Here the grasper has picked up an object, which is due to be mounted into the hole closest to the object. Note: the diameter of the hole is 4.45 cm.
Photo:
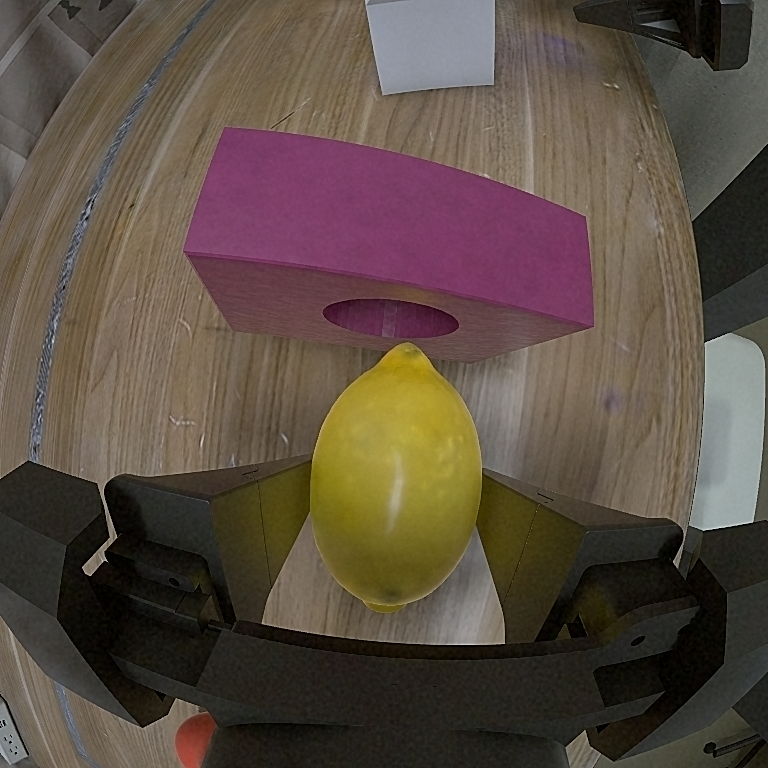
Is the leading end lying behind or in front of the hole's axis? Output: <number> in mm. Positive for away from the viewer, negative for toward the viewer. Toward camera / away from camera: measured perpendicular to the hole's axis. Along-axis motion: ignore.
2.5
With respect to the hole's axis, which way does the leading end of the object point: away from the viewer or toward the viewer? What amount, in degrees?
toward, 9°
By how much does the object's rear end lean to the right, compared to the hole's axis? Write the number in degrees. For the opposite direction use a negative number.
1
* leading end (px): x=407, y=342
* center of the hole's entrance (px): x=390, y=321
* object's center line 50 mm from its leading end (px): x=395, y=490
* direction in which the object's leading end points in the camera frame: [0.08, -1.00, -0.04]
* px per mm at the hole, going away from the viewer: 0.8
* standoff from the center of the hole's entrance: 5.8 mm
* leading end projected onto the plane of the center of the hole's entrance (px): x=409, y=325
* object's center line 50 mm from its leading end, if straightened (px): x=393, y=495
